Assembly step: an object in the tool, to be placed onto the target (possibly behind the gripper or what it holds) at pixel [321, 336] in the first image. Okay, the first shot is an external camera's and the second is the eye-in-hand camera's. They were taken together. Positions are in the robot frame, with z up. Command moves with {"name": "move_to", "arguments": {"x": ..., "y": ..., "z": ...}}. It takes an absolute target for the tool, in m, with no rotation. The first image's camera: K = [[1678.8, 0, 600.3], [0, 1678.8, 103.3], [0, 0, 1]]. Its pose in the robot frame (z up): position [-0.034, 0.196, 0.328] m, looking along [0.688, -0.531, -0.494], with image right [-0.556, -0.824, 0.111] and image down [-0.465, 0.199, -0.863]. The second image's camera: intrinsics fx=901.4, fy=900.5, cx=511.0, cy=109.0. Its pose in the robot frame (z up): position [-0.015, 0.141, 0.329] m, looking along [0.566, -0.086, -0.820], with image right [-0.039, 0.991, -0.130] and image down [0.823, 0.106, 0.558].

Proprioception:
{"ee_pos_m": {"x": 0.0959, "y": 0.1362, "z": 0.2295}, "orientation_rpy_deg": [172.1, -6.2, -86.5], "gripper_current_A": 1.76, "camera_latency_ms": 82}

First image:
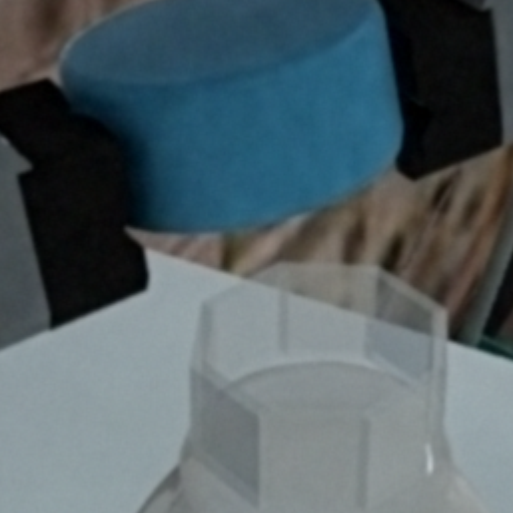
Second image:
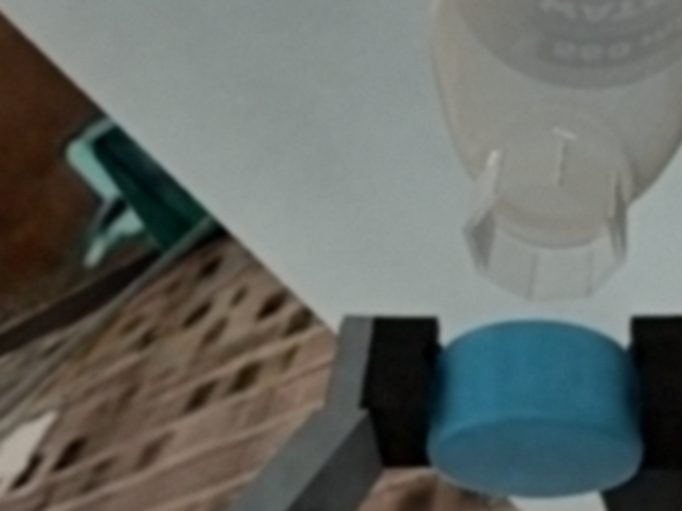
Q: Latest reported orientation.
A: [172.1, -6.2, -86.5]
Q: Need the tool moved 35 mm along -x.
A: {"name": "move_to", "arguments": {"x": 0.0609, "y": 0.1362, "z": 0.2295}}
